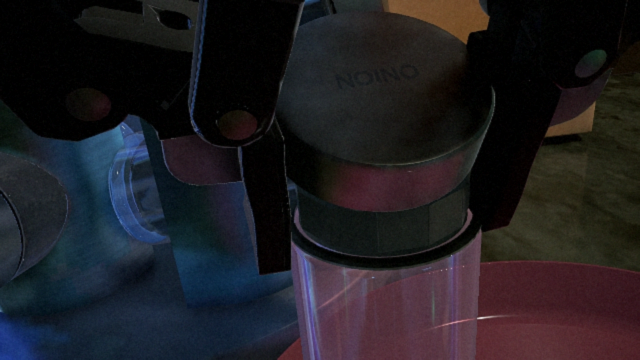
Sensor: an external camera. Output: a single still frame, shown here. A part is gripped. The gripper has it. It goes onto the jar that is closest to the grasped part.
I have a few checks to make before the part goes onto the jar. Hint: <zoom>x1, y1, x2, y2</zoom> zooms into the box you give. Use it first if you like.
<zoom>200, 0, 510, 310</zoom>
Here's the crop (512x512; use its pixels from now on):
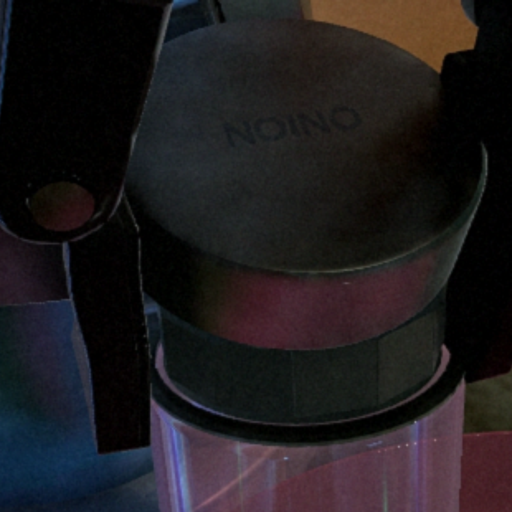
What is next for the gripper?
Tilt the part's top 8° left and 26° away from the camera, pivoting on its lower end. Shift the part 1 mm right and 1 mm away from the camera. Then slide it straight on.
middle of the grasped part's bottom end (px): x=282, y=206
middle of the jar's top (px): x=297, y=280
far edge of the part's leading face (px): x=288, y=94
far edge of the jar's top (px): x=294, y=227
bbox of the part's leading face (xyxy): [106, 93, 458, 351]
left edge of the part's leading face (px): x=106, y=199
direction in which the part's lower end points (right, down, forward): [-0.03, 0.62, 0.79]
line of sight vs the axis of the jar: 65°
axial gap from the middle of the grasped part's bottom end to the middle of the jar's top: 11 mm
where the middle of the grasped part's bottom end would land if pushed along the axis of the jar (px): x=286, y=284
